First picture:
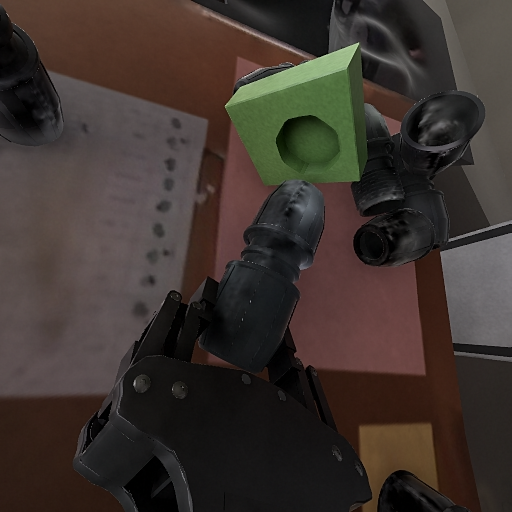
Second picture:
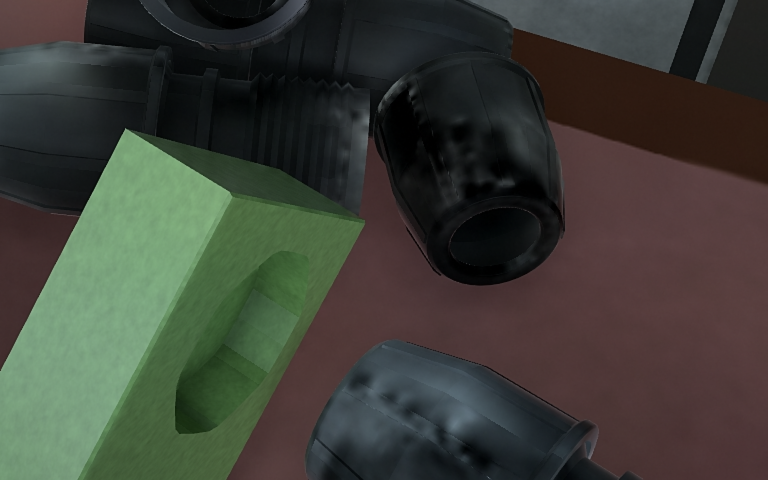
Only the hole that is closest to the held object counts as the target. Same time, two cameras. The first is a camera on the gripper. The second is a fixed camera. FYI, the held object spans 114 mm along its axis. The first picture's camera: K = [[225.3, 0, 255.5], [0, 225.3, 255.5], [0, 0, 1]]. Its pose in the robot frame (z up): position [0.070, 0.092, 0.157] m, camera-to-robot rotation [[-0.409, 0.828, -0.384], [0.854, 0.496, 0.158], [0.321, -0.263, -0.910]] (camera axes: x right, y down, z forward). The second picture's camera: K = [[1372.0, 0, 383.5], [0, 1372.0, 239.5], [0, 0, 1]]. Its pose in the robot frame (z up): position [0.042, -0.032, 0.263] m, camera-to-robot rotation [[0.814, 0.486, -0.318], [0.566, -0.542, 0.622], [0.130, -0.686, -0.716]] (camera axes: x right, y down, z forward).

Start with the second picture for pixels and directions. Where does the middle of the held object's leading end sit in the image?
x=350, y=407
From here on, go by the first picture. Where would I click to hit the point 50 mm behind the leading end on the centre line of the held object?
x=274, y=256
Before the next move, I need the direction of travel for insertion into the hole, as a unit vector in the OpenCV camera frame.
[0.41, -0.83, 0.38]
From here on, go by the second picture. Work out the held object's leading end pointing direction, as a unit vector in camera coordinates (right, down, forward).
[-0.82, -0.48, 0.32]
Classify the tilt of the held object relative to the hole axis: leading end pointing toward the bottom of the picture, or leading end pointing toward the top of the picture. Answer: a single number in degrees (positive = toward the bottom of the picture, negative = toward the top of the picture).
0
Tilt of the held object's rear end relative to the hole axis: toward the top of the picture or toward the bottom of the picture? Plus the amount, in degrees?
0°
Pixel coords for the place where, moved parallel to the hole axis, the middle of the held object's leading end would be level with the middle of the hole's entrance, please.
x=283, y=363
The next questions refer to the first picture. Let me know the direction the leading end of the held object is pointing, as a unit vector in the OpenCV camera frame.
[0.40, -0.83, 0.39]
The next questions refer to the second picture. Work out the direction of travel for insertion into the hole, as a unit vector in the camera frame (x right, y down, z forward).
[-0.81, -0.49, 0.32]
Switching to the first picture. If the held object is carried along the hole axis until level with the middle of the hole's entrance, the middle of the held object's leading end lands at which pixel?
x=308, y=179
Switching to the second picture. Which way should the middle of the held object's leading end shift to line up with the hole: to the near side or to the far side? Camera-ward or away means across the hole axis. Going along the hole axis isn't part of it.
Near side
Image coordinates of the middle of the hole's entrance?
x=244, y=343
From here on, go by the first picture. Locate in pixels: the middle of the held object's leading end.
x=300, y=197
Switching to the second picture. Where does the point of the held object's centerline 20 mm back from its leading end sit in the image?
x=429, y=458
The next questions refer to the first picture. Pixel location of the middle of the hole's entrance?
x=306, y=148
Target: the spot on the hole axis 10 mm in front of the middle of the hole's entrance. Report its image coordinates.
x=301, y=158
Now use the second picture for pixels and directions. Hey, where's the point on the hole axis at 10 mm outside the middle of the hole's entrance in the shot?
x=284, y=369
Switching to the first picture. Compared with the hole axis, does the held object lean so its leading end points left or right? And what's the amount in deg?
0°
